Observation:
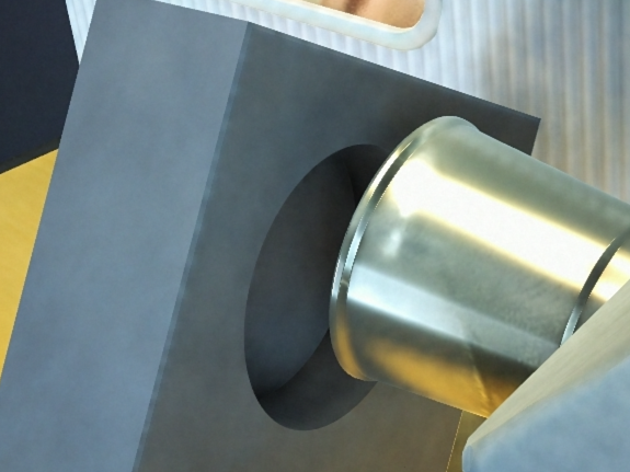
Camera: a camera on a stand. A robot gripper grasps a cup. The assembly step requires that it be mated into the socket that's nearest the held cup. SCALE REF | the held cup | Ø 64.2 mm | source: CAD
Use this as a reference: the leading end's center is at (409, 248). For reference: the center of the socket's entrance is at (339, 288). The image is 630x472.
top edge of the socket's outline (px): (383, 147)
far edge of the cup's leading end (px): (464, 266)
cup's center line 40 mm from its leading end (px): (561, 310)
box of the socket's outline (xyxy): [244, 144, 424, 430]
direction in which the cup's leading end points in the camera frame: [-0.81, -0.34, 0.48]
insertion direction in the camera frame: [-0.79, -0.24, 0.56]

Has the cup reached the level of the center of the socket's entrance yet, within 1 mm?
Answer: no
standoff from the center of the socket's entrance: 11.1 mm
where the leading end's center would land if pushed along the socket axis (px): (370, 236)

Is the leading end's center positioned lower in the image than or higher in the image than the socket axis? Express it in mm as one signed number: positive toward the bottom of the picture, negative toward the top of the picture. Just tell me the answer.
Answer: -13.6

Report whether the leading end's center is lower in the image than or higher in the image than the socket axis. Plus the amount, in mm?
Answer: higher, 13.6 mm

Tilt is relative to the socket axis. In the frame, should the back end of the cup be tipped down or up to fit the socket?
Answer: up

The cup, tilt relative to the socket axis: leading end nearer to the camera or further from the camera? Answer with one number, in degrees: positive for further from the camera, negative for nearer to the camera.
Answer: -5.6

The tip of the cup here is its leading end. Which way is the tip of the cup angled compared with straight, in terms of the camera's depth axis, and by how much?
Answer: Toward the camera, 5.6°

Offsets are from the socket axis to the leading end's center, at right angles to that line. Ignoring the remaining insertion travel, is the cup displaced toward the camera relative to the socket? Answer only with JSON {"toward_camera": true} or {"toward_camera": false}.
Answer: {"toward_camera": false}

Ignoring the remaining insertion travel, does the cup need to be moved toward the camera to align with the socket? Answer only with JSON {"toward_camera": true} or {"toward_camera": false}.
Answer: {"toward_camera": true}
